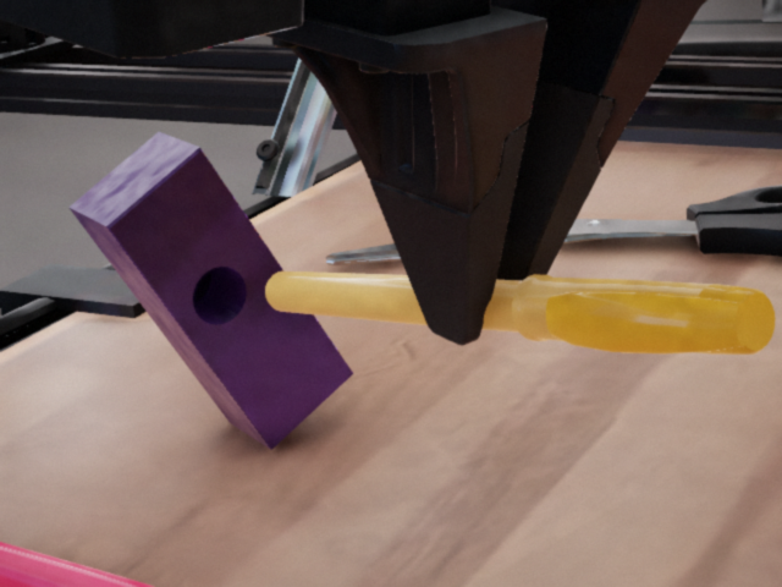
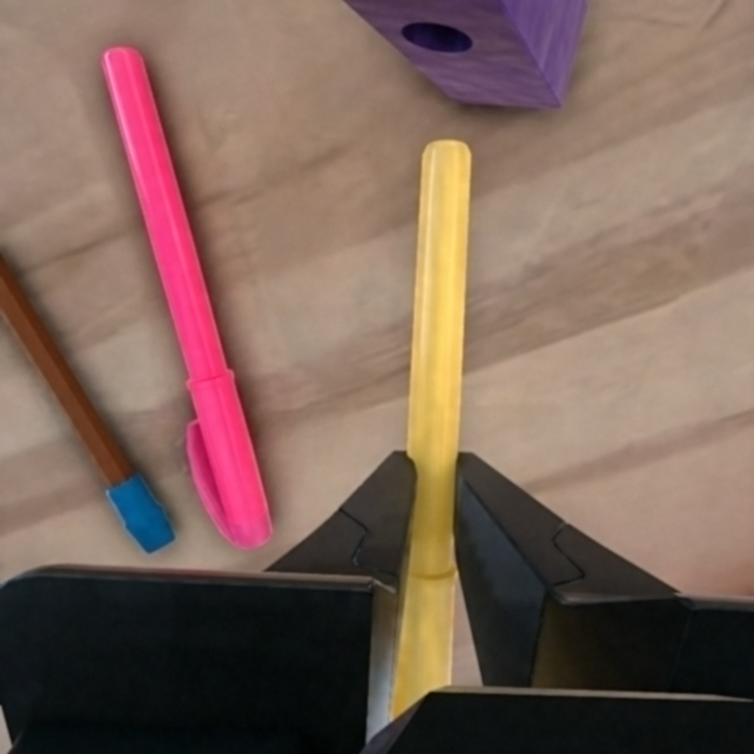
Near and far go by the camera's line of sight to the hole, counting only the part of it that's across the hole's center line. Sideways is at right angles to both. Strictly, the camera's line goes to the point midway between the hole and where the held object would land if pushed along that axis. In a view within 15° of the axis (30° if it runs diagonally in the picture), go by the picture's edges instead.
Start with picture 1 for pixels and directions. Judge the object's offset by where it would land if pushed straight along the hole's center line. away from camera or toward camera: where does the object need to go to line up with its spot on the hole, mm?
toward camera, 1.8 mm

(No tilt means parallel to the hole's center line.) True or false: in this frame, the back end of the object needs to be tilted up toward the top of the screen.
False

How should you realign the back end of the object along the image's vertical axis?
Tilt it down

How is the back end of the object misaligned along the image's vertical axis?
Tilted up

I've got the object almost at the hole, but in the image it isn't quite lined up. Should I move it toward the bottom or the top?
bottom

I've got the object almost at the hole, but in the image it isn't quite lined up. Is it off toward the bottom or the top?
top
